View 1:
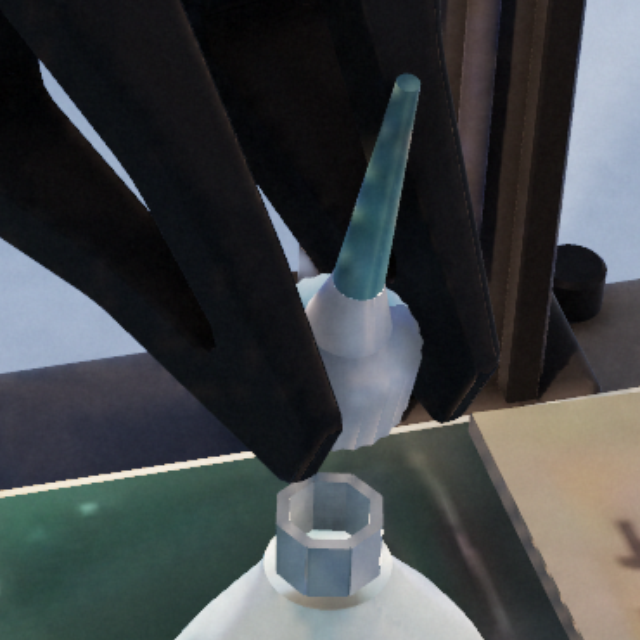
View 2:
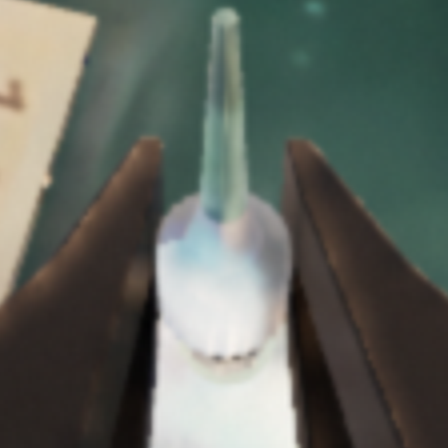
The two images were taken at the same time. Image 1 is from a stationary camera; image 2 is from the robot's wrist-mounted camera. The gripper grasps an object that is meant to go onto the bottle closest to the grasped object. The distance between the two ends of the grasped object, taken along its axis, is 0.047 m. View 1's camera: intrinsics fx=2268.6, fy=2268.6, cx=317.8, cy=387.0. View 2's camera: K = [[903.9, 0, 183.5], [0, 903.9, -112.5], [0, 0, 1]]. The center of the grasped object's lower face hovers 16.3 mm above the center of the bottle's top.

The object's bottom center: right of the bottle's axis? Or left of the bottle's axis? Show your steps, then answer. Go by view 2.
Bottom at (223, 291), bottle at (226, 314)
Gap along the axis ≈ 16.3 mm
Pushed straight on, it lands at (222, 327)
Its miss has a component of 4.9 px left
Scale that way ≈ 7.35 px/mm
Offset = 4.9 / 7.35 = 0.7 mm
Answer: Left
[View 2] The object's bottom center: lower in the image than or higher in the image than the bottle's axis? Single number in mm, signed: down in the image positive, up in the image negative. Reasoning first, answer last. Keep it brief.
Bottom at (223, 291), bottle at (226, 314)
Gap along the axis ≈ 16.3 mm
Pushed straight on, it lands at (222, 327)
Its miss has a component of 13.0 px down in the image
Scale that way ≈ 7.9 px/mm
Offset = 13.0 / 7.9 = 1.6 mm
Answer: 1.6
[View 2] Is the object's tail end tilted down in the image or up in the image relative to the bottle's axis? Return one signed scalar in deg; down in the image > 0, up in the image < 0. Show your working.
Bottom at (223, 291)
30 mm back along its center line: (223, 134)
If it were straight, that would be at (225, 200)
The difference has a component of 69.8 px up in the image
At about 9.77 px/mm, that's 69.8 / 9.77 = 7.1 mm
Its tail end leans asin(7.1 / 30) = 14° that way, so its bottom points down in the image
Answer: -14
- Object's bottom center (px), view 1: (331, 388)
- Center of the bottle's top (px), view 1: (329, 509)
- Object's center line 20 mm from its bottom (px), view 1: (361, 270)
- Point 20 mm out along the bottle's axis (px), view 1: (335, 373)
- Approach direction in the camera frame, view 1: [-0.02, 0.74, 0.67]
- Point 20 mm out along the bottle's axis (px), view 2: (228, 268)
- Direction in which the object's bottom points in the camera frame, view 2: [0.02, 0.80, 0.60]
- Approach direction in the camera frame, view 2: [0.03, 0.64, 0.77]
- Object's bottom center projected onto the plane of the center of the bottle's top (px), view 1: (327, 498)
